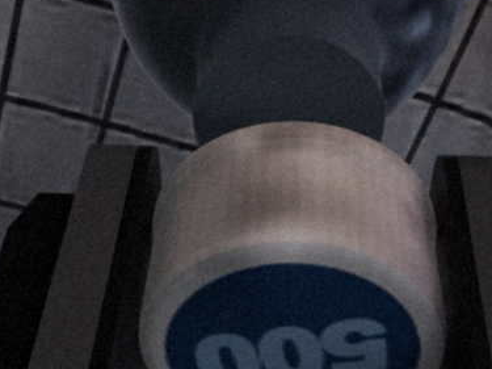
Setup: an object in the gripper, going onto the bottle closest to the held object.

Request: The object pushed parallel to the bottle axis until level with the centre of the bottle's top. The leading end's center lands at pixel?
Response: x=293, y=122
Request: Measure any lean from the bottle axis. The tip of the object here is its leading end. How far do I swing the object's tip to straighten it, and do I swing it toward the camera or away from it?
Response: 4°, away from the camera
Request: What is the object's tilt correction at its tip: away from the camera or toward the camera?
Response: The tip needs 4° away from the camera.
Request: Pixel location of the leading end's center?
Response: x=294, y=232
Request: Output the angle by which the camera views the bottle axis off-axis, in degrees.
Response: 33
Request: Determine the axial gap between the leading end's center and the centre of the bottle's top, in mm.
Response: 23
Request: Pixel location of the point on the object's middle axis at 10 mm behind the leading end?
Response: x=293, y=299
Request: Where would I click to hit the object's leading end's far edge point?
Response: x=294, y=326
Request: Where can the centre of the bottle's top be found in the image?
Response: x=289, y=120
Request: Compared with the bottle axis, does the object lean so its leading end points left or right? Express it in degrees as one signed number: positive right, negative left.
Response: 1
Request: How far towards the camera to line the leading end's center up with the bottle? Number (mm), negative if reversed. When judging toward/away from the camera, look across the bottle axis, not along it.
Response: 0
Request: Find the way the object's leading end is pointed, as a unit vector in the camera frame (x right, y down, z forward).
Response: [0.00, -0.61, 0.79]
